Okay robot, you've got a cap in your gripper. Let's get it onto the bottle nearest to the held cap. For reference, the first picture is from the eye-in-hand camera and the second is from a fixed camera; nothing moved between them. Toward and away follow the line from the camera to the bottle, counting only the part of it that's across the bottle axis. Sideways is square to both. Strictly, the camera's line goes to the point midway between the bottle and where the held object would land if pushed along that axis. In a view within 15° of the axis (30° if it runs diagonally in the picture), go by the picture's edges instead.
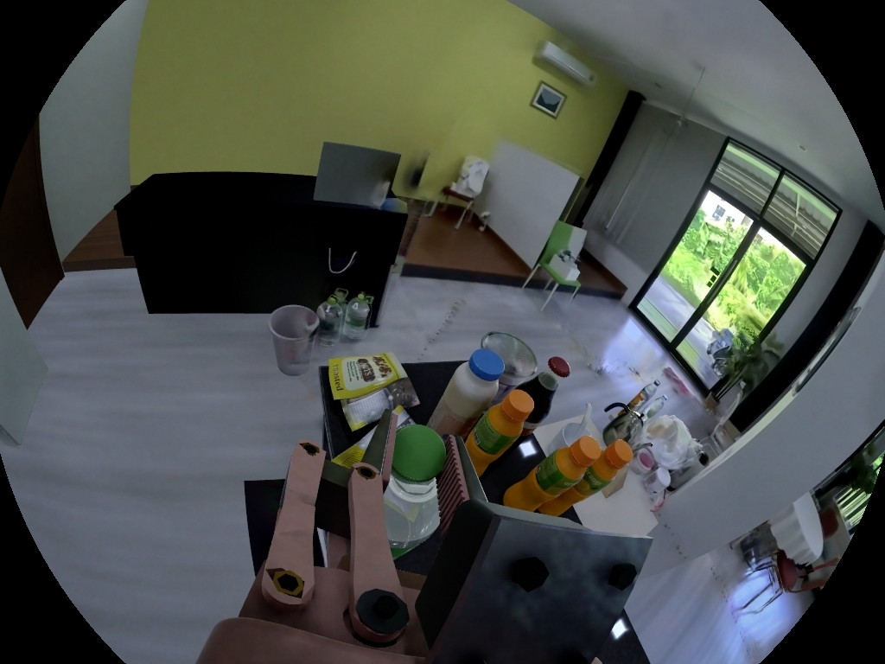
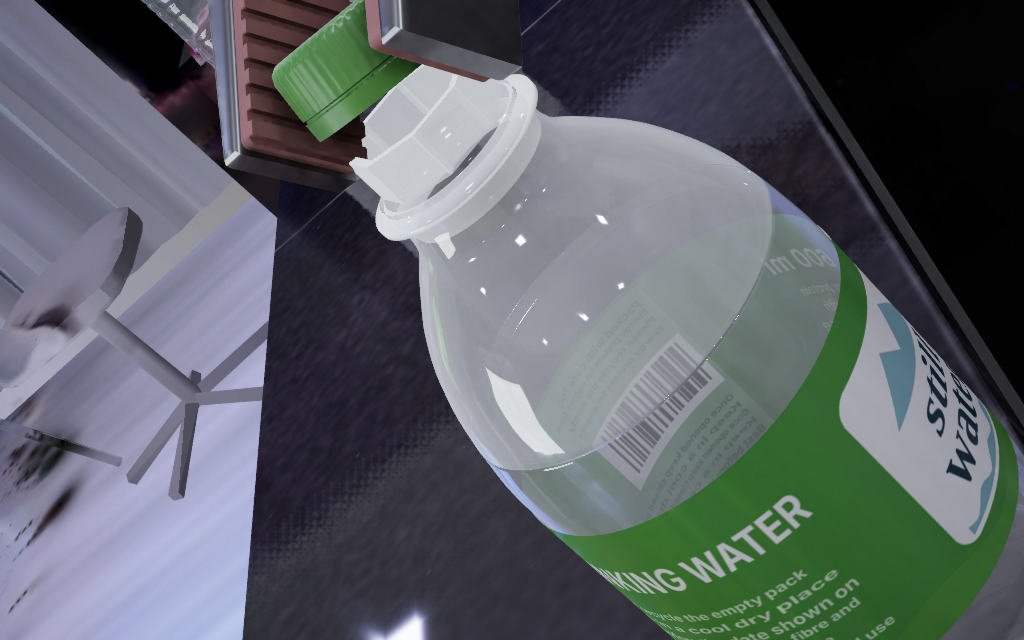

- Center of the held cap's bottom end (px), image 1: (412, 456)
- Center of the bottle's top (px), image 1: (419, 467)
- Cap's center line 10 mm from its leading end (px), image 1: (417, 452)
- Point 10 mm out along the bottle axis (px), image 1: (425, 459)
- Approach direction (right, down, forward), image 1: [-0.32, 0.73, 0.61]
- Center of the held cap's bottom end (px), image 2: (400, 76)
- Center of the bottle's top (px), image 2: (404, 107)
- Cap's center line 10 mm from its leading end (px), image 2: (354, 19)
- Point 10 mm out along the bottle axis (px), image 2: (355, 59)
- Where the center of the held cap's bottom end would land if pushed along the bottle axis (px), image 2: (426, 101)
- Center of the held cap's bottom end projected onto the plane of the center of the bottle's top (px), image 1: (409, 460)
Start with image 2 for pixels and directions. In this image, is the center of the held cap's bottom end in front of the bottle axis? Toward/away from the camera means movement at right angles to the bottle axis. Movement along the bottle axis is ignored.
Yes
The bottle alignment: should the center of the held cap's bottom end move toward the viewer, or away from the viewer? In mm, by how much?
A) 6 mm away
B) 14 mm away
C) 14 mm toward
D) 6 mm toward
A
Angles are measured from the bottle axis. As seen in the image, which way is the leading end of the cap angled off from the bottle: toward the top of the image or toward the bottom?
bottom
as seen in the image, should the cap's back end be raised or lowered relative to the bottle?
it should be lowered.
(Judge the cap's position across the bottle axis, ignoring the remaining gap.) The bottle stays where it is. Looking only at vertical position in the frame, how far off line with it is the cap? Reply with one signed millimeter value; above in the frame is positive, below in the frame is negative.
+3 mm
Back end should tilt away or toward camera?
toward
